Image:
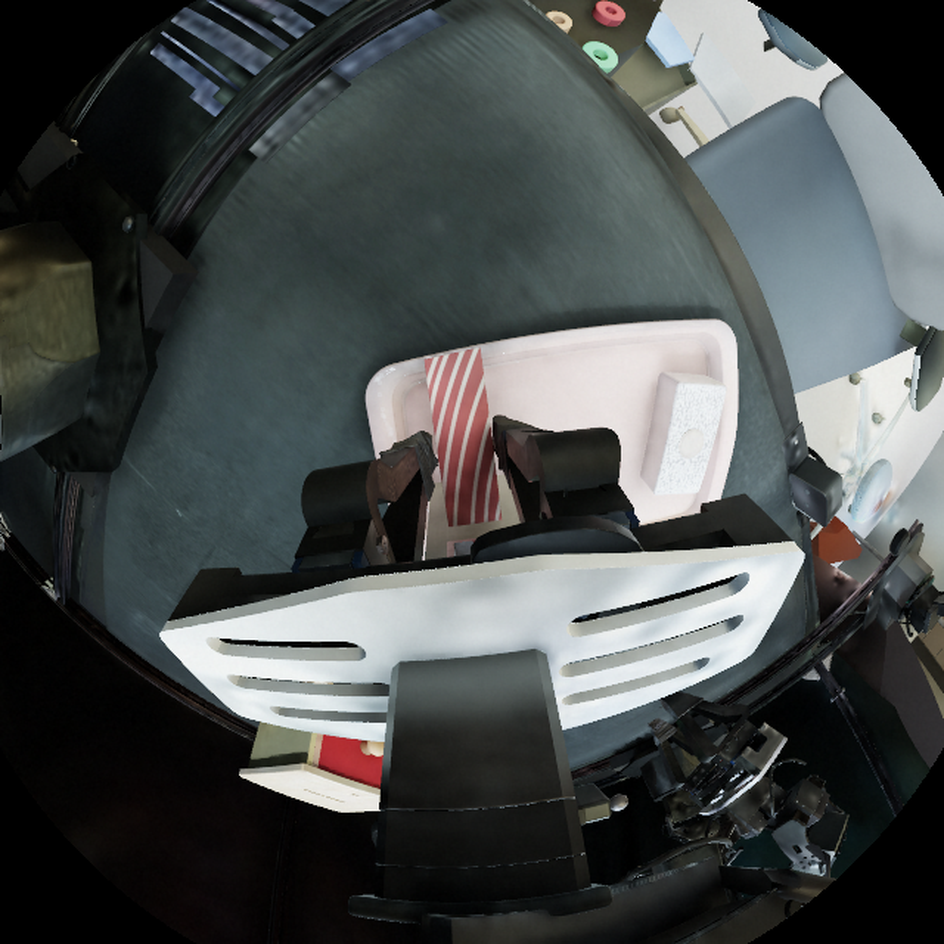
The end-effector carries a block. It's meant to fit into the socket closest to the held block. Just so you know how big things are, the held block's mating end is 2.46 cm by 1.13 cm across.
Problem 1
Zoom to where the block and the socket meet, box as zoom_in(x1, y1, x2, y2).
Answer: zoom_in(350, 340, 640, 630)
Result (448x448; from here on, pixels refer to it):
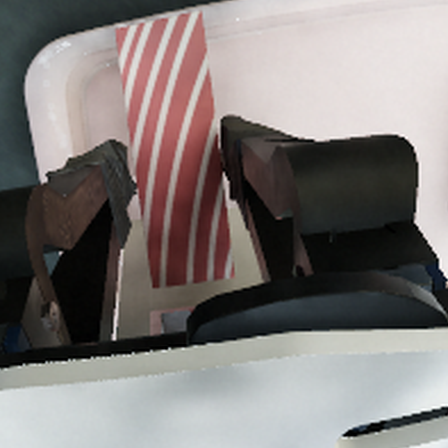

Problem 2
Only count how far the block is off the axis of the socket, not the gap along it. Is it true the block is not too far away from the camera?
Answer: No

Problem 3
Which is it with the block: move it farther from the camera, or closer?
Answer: Move it closer to the camera, 14.2 mm.

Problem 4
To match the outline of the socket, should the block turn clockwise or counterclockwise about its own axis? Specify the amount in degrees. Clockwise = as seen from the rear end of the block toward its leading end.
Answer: Clockwise, 1°

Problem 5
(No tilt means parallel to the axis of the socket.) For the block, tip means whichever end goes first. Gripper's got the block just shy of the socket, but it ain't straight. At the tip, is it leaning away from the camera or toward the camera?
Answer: Toward
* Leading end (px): x=193, y=277
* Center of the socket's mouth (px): x=207, y=322
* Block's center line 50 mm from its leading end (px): x=168, y=111
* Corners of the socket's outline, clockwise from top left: x=160, y=313, x=250, y=302, x=256, y=332, x=160, y=344
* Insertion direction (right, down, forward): [0.11, 0.87, 0.48]
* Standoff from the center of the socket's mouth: 6.2 mm
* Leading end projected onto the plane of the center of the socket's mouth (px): x=195, y=294
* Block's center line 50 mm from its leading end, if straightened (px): x=172, y=121
